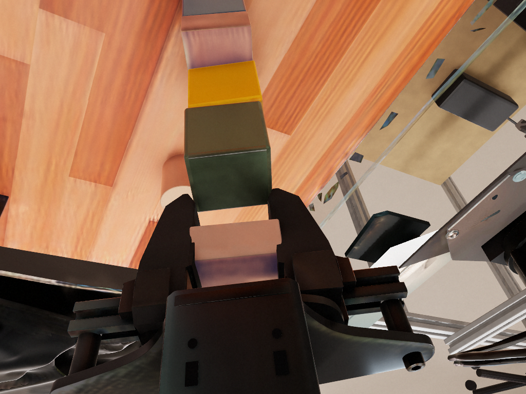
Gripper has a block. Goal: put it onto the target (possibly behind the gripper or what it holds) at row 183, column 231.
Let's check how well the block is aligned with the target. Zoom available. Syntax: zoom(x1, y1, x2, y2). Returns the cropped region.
zoom(120, 70, 350, 300)
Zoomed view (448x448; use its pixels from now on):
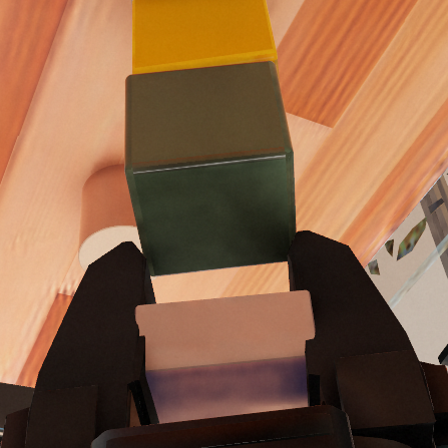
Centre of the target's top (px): (217, 220)
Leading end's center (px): (227, 346)
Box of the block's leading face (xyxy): [134, 286, 309, 399]
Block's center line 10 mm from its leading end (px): (231, 392)
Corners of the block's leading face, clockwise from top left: (134, 302), (309, 286), (308, 384), (156, 399)
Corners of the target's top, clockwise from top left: (122, 169), (295, 151), (298, 263), (147, 281)
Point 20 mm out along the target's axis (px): (225, 301)
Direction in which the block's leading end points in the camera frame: [-0.10, -0.71, 0.69]
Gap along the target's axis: 19 mm
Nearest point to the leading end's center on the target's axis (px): (225, 296)
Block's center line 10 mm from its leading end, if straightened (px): (232, 392)
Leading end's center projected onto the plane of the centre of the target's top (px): (219, 271)

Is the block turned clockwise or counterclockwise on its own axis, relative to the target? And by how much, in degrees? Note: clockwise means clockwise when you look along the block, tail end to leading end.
Clockwise, 0.7 degrees

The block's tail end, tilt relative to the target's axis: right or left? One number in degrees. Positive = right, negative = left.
-1.3

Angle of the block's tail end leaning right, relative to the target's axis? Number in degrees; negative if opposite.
-1.3

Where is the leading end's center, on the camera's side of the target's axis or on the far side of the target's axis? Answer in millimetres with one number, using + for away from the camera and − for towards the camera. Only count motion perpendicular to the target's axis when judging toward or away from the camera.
14

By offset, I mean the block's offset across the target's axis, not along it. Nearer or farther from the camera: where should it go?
nearer

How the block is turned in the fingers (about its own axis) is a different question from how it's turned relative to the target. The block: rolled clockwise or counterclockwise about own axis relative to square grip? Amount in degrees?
Clockwise, 1.5 degrees
